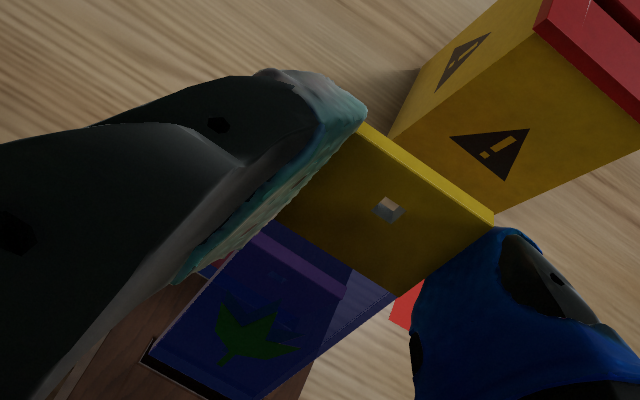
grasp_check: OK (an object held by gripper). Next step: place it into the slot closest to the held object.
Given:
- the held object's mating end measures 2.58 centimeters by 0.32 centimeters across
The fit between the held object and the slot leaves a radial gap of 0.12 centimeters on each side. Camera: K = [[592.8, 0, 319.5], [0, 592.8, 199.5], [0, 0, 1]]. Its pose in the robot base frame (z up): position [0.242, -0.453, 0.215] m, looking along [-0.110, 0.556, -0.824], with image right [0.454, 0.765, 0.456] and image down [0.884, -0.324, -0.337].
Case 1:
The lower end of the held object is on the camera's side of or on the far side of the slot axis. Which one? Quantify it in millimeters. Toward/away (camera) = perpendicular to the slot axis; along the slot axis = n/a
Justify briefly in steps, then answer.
Leading end at [201, 376], slot at [202, 380]
Gap along the axis ≈ 1.8 mm
Pushed straight in, it lands at [199, 377]
Its miss has a component of 2.0 px towards the camera
Scale that way ≈ 4.45 px/mm
Offset = 2.0 / 4.45 = 0.4 mm
Final answer: camera's side, 0.4 mm

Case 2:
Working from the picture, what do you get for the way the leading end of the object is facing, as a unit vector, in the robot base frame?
[0.19, -0.25, -0.95]

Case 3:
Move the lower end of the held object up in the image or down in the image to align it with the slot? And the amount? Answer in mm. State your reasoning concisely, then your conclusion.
Leading end at [201, 376], slot at [202, 380]
Gap along the axis ≈ 1.8 mm
Pushed straight in, it lands at [199, 377]
Its miss has a component of 4.0 px up in the image
Scale that way ≈ 4.61 px/mm
Offset = 4.0 / 4.61 = 0.9 mm
Final answer: down, 0.9 mm

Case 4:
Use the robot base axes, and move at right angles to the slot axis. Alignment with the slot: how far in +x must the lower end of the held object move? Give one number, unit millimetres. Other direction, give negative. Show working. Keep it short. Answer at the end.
Move down in the image ≈ 0.9 mm, along [0.98, -0.21, 0.00]
Move away from the camera ≈ 0.4 mm, along [0.21, 0.98, 0.00]
x: 0.9 × 0.98 + 0.4 × 0.21 = 1.0 mm
Final answer: 1.0

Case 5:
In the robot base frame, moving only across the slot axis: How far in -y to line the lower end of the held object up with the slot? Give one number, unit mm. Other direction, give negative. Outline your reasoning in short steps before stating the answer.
Move down in the image ≈ 0.9 mm, along [0.98, -0.21, 0.00]
Move away from the camera ≈ 0.4 mm, along [0.21, 0.98, 0.00]
y: 0.9 × -0.21 + 0.4 × 0.98 = 0.2 mm
Final answer: -0.2

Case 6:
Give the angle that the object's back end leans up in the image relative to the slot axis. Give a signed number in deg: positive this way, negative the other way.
14

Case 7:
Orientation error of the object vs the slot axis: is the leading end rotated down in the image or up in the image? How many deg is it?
down, 14 degrees

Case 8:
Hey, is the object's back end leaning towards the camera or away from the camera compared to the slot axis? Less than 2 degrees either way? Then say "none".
away

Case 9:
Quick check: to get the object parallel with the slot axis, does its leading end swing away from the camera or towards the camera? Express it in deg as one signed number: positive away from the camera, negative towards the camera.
12

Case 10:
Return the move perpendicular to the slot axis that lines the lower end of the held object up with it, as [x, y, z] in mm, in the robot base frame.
[0.9, 0.3, 0.0]

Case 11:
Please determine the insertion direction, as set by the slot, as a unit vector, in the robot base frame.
[0.00, 0.00, -1.00]

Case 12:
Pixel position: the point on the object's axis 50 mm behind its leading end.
[325, 263]

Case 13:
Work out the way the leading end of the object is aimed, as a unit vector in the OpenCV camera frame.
[-0.54, 0.57, 0.62]

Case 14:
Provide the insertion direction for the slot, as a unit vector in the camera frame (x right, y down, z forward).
[-0.46, 0.34, 0.82]

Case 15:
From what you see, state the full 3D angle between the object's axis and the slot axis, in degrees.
18 degrees
